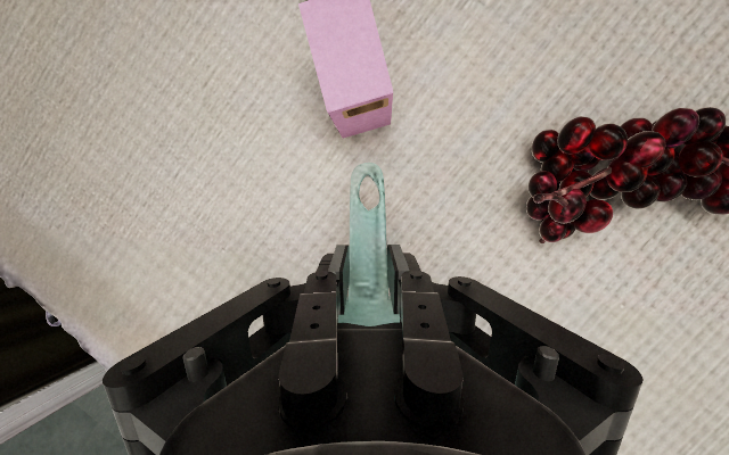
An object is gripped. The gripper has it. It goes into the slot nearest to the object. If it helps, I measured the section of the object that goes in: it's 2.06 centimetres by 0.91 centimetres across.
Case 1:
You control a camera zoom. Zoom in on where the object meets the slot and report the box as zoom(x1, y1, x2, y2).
zoom(240, 0, 520, 280)
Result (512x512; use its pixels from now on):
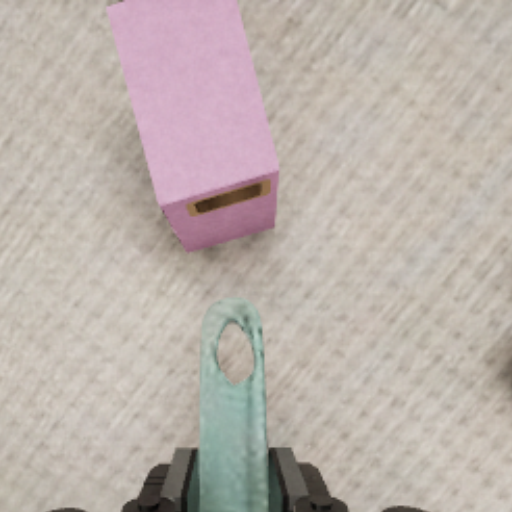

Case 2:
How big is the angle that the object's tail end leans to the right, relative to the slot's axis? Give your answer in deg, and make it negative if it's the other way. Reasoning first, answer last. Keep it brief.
Leading end at (232, 299)
50 mm back along its center line: (234, 459)
If it were straight, that would be at (273, 454)
The difference has a component of 38.5 px to the left
At about 3.18 px/mm, that's 38.5 / 3.18 = 12.1 mm
Its tail end leans asin(12.1 / 50) = 14° that way, so its leading end points to the right
Answer: -14

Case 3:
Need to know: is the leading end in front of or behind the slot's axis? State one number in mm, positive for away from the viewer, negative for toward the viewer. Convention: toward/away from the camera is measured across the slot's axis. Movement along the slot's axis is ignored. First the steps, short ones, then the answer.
Leading end at (232, 299), slot at (228, 198)
Gap along the axis ≈ 30.6 mm
Pushed straight in, it lands at (207, 202)
Its miss has a component of 3.2 px toward the viewer
Scale that way ≈ 1.2 px/mm
Offset = 3.2 / 1.2 = 2.7 mm
Answer: -2.7
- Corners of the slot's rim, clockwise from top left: (193, 203), (262, 182), (262, 194), (198, 214)
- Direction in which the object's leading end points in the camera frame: [-0.01, -1.00, -0.04]
